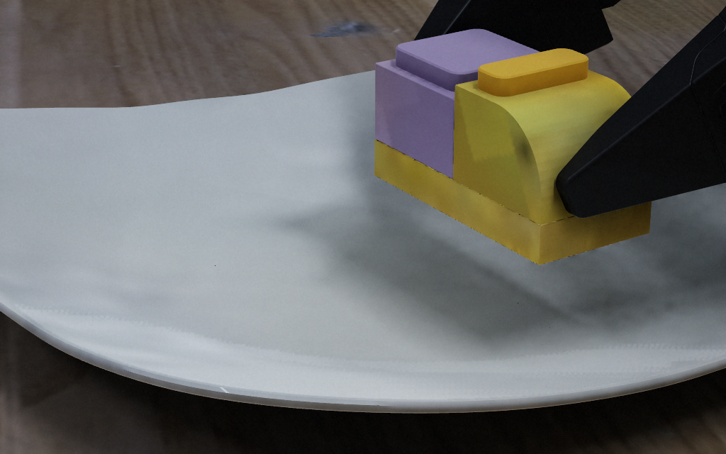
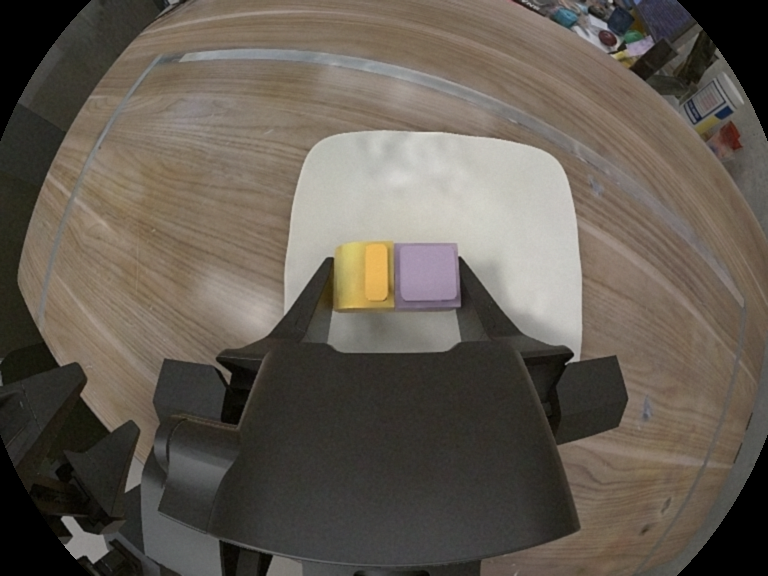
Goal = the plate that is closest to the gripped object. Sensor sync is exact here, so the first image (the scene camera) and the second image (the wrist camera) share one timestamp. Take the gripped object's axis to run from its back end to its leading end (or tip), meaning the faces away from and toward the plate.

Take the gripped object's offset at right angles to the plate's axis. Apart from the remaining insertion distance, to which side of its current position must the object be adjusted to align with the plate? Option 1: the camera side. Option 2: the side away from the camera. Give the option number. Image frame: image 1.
2
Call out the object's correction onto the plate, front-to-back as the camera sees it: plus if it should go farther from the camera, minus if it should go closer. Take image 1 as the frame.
+22 mm
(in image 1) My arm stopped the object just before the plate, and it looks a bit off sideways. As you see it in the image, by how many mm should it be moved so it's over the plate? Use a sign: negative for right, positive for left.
+28 mm
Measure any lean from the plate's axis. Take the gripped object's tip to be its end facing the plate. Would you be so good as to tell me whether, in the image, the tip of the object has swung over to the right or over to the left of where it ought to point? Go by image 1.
It has swung 2.7° over to the right.
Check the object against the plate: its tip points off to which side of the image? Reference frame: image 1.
Right
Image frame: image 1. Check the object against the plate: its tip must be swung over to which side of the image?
Left
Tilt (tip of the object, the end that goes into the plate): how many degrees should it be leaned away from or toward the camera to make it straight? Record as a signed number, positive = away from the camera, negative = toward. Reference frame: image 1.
-3.1°
